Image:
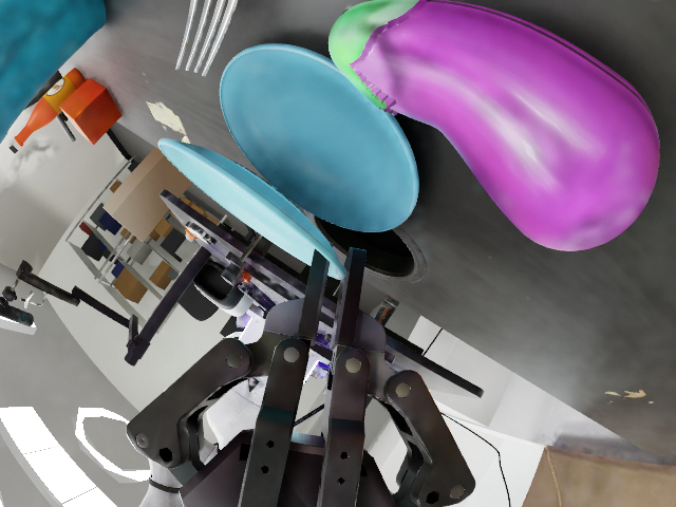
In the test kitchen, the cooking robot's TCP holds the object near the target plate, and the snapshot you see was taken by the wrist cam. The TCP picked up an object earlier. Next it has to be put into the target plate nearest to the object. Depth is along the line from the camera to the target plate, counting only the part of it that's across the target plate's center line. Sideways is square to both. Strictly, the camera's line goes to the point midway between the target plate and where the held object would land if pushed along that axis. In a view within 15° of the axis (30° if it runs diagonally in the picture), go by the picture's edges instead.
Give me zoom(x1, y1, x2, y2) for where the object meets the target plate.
zoom(150, 0, 530, 380)
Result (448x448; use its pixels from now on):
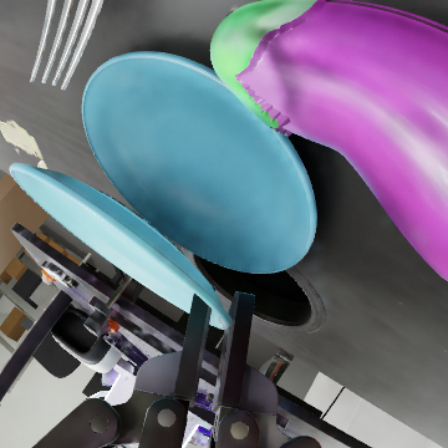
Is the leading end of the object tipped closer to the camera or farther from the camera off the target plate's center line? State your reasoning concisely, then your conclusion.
Leading end at (133, 229)
10 mm back along its center line: (117, 251)
If it were straight, that would be at (116, 249)
The difference has a component of 1.2 px farther from the camera
At about 0.74 px/mm, that's 1.2 / 0.74 = 1.6 mm
Its tail end leans asin(1.6 / 10) = 9° that way, so its leading end points closer to the camera
So: Closer
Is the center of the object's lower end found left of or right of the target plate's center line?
Left
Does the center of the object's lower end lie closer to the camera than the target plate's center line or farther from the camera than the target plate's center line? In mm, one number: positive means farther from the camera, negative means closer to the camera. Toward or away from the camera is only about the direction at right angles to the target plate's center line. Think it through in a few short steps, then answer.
Leading end at (133, 229), target plate at (181, 180)
Gap along the axis ≈ 20.1 mm
Pushed straight in, it lands at (165, 193)
Its miss has a component of 20.3 px farther from the camera
Scale that way ≈ 1.3 px/mm
Offset = 20.3 / 1.3 = 15.6 mm
So: 15.6
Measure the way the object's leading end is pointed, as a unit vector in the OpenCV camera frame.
[0.54, -0.82, 0.16]
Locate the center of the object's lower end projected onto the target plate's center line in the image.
(146, 219)
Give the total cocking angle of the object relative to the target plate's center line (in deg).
10°
